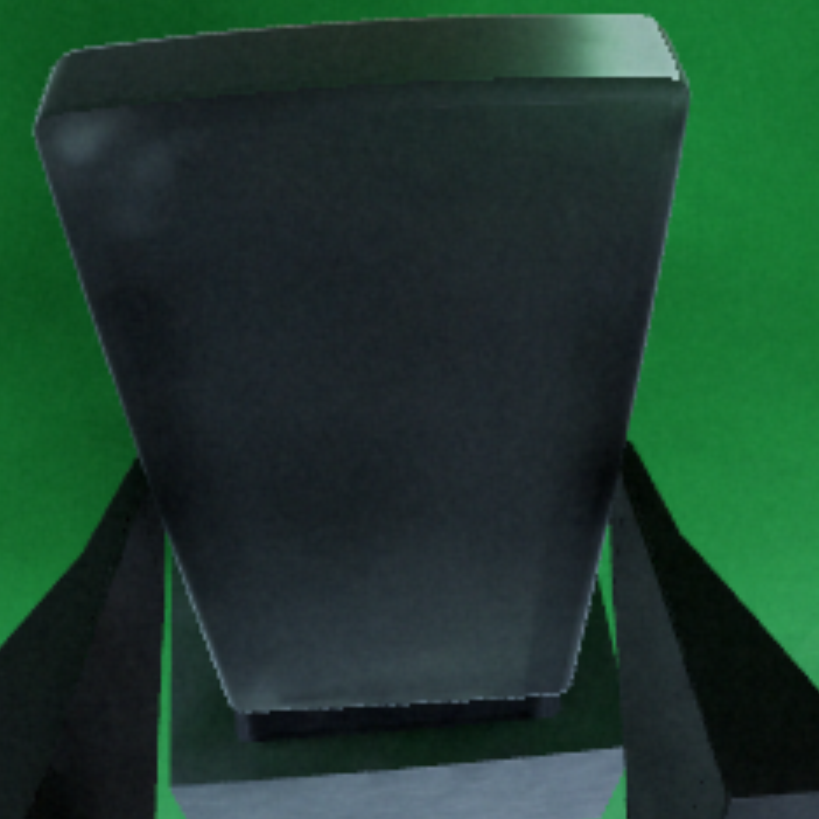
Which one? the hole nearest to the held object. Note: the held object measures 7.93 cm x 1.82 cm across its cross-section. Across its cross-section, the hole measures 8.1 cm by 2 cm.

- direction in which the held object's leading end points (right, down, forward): [0.05, 0.55, 0.84]
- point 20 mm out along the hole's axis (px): (396, 657)
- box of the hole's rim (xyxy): [234, 645, 563, 743]
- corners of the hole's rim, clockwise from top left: (234, 671), (550, 645), (563, 715), (236, 743)
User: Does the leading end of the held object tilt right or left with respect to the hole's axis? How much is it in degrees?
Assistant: right, 1.3 degrees
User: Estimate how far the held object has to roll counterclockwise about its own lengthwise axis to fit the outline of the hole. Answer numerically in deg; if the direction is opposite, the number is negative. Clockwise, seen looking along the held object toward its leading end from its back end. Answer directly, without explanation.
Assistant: 2.4
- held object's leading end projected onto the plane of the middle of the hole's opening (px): (399, 706)
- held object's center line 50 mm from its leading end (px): (391, 558)
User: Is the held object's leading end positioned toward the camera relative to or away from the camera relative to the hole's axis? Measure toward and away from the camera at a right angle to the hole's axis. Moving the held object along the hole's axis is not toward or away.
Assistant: toward
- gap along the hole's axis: 18 mm
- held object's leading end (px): (398, 673)
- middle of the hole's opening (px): (397, 694)
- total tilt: 1.3 degrees
